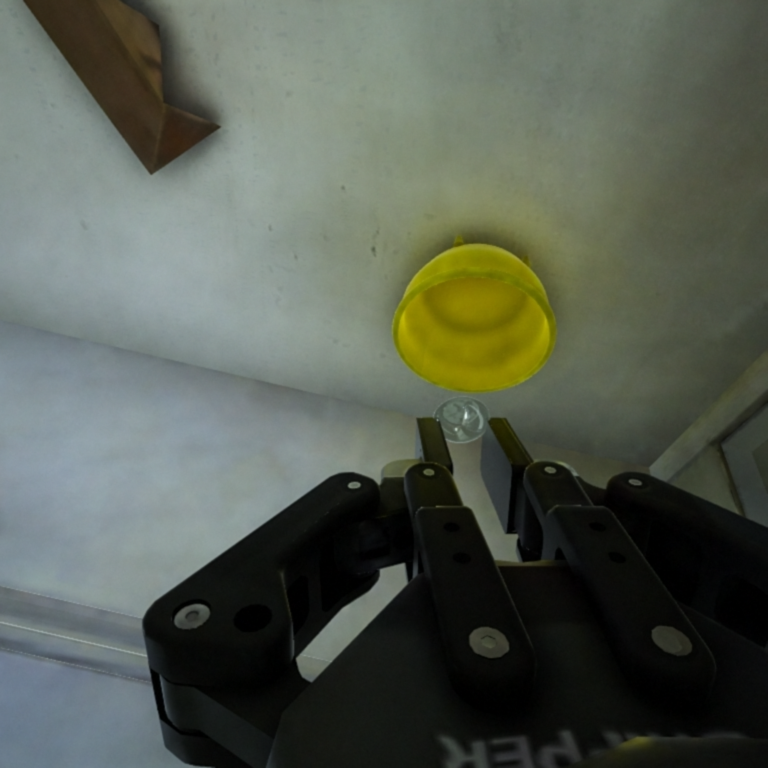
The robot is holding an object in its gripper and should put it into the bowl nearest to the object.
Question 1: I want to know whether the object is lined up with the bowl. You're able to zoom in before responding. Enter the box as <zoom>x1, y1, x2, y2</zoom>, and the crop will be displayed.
<zoom>360, 200, 630, 470</zoom>
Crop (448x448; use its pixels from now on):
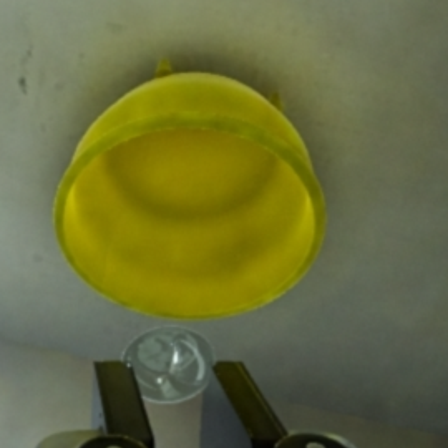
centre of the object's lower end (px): [166, 351]
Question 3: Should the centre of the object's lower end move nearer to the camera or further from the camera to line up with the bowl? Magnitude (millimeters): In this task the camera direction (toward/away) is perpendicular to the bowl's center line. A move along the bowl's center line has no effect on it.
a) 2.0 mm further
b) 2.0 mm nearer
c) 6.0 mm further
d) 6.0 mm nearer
d
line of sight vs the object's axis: 49°
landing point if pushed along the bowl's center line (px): [175, 251]
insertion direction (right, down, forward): [0.17, -0.73, 0.66]
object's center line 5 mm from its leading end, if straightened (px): [164, 370]
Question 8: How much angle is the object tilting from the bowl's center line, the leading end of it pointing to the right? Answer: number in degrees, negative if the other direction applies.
-10
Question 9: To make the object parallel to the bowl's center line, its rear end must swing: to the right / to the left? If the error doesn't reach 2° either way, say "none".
left
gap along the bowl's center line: 29.8 mm
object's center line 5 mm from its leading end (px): [169, 370]
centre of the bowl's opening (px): [184, 231]
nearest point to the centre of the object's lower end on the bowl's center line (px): [176, 333]
